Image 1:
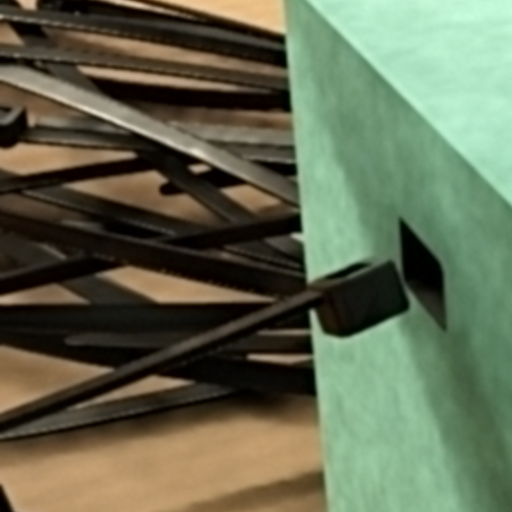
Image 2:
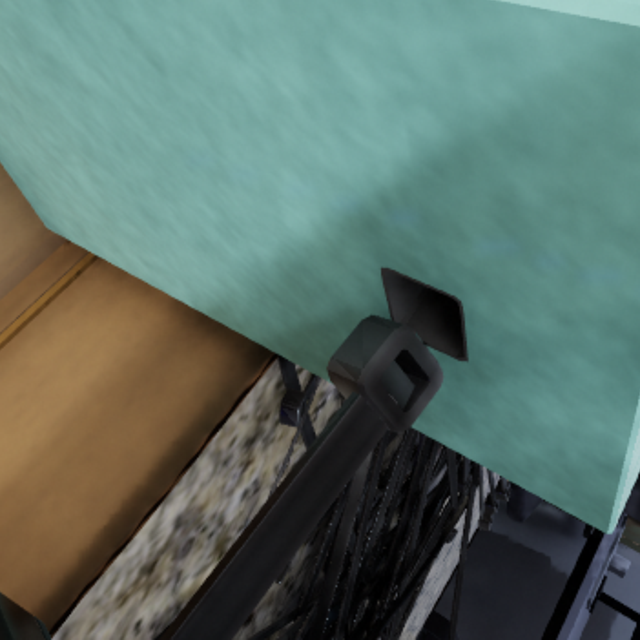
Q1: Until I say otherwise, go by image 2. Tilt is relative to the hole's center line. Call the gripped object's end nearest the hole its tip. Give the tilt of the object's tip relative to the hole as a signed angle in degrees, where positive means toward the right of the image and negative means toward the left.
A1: +3°

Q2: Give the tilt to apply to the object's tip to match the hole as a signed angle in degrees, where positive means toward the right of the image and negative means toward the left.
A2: -3°

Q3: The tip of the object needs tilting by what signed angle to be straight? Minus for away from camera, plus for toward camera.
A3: -3°

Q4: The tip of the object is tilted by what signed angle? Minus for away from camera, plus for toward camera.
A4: +3°

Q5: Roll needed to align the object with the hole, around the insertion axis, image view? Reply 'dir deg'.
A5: cw 27

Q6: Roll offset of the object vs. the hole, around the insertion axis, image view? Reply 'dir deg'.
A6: ccw 27
